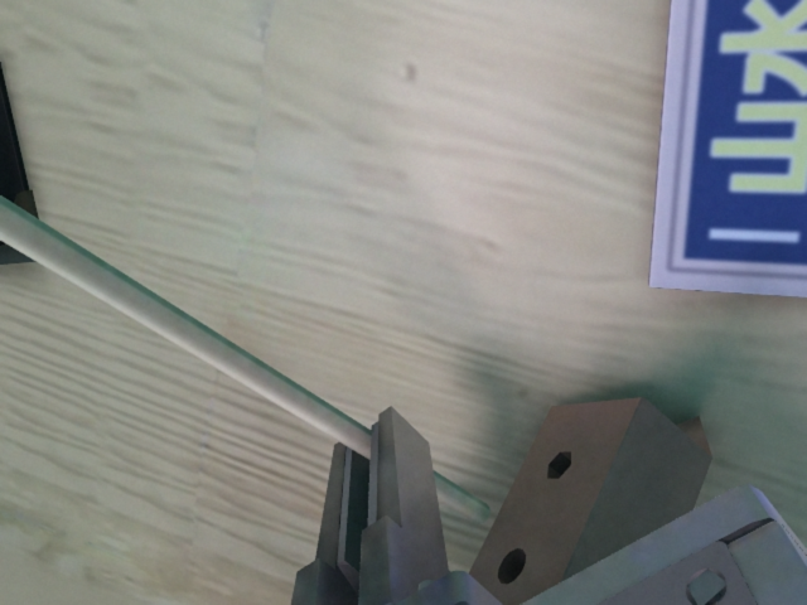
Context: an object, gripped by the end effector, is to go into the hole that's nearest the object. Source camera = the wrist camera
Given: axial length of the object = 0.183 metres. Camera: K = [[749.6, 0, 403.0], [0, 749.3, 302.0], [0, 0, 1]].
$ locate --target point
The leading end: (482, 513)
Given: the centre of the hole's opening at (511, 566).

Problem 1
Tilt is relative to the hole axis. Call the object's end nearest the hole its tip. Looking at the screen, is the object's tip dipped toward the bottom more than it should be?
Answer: No
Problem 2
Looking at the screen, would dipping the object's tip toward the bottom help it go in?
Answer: Yes
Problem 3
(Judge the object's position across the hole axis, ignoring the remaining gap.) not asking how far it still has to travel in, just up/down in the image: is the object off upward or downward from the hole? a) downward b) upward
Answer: b
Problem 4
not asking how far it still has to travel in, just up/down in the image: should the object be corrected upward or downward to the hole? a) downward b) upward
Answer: a
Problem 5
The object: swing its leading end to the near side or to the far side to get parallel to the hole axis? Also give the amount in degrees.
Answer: 23° to the near side
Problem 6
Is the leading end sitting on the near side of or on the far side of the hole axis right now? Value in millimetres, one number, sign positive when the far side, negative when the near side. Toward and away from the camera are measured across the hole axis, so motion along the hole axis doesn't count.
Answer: 8.6
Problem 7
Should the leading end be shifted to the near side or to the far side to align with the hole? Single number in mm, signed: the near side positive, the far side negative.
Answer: 8.6
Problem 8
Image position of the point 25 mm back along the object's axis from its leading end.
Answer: (433, 483)
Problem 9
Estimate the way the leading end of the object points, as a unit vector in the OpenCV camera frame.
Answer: [0.60, 0.50, 0.62]
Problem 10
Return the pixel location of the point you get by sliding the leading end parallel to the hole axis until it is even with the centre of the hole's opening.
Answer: (511, 536)
